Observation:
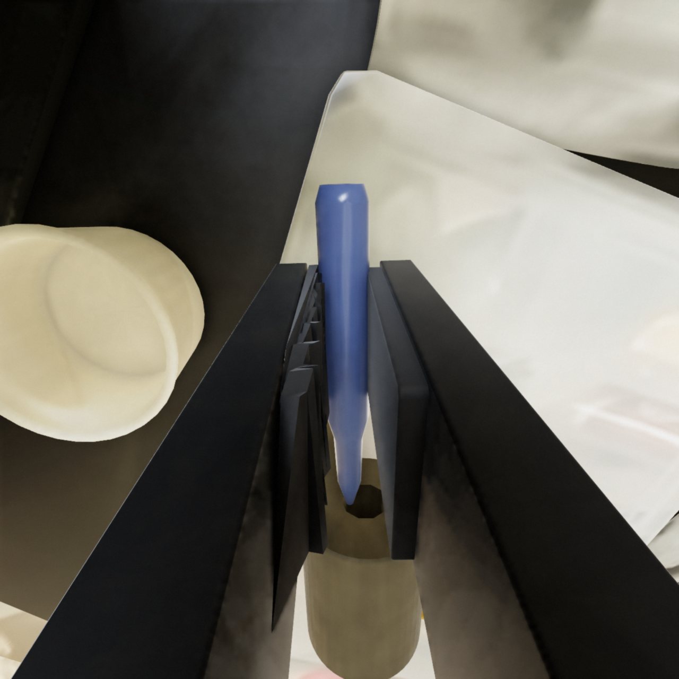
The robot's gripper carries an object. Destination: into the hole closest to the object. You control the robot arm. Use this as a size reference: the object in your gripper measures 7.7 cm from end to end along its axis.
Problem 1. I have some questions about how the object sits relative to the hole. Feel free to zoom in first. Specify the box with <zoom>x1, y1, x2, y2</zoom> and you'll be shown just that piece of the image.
<zoom>220, 350, 420, 550</zoom>
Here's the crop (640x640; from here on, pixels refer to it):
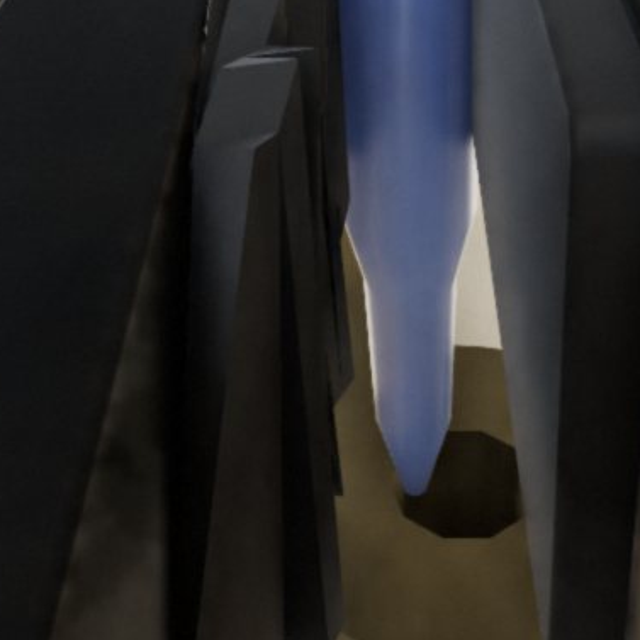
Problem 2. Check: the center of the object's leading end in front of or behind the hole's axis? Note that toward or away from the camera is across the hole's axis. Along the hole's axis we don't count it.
in front
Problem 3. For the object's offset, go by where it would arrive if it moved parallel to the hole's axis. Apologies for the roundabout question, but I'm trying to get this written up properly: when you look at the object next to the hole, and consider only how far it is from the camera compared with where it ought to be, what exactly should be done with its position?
Move it farther from the camera
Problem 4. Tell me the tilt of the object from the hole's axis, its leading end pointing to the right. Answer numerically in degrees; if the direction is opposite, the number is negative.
1
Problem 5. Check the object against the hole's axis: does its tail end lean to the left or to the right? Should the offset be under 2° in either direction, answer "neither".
neither
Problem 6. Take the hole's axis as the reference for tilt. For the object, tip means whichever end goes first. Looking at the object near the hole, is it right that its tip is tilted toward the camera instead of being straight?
No
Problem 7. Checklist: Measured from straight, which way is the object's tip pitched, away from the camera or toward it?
The tip is pitched 2° away from the camera.
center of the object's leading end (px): (415, 486)
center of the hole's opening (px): (463, 481)
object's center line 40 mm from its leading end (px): (404, 55)
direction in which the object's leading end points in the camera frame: [0.03, 0.91, 0.41]
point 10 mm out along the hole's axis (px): (464, 388)
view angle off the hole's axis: 45°
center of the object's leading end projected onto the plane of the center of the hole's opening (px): (415, 515)
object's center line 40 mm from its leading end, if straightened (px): (412, 46)
